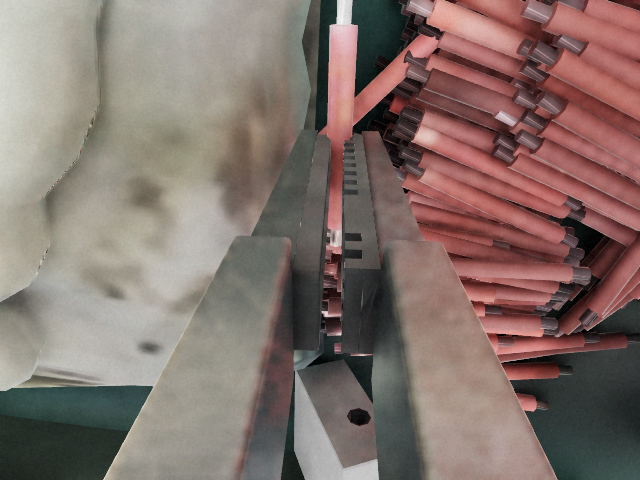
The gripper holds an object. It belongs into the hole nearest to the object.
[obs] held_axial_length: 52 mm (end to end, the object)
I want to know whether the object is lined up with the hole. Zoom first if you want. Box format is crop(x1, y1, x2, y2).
crop(140, 80, 520, 460)
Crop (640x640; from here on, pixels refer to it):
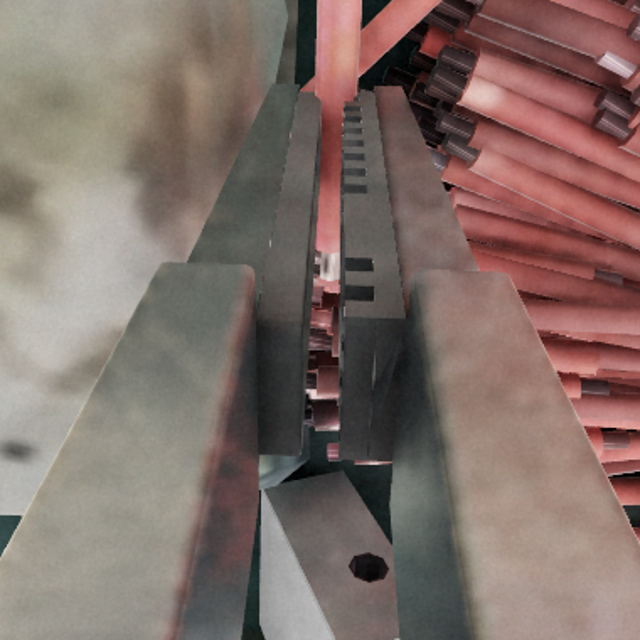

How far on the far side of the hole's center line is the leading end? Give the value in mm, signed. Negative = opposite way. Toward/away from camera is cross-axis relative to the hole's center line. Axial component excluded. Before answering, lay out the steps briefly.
Leading end at [329, 278], hole at [368, 567]
Gap along the axis ≈ 53.5 mm
Pushed straight in, it lands at [315, 571]
Its miss has a component of 9.8 px closer to the camera
Scale that way ≈ 4.44 px/mm
Offset = 9.8 / 4.44 = 2.2 mm
So: -2.2

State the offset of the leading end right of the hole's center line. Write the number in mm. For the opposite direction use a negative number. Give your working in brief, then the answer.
Leading end at [329, 278], hole at [368, 567]
Gap along the axis ≈ 53.5 mm
Pushed straight in, it lands at [315, 571]
Its miss has a component of 53.3 px left
Scale that way ≈ 5.95 px/mm
Offset = 53.3 / 5.95 = 9.0 mm
So: -9.0

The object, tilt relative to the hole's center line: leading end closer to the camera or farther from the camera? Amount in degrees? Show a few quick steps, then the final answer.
Leading end at [329, 278]
30 mm back along its center line: [337, 62]
If it were straight, that would be at [341, 57]
The difference has a component of 3.7 px closer to the camera
At about 1.03 px/mm, that's 3.7 / 1.03 = 3.6 mm
Its back end leans asin(3.6 / 30) = 7° that way, so its leading end points farther from the camera
So: 7° farther

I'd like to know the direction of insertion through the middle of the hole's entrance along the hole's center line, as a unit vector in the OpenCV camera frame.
[-0.03, 0.92, 0.38]

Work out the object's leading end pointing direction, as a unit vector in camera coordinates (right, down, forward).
[-0.01, 0.87, 0.49]

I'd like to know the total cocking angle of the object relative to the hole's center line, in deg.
7
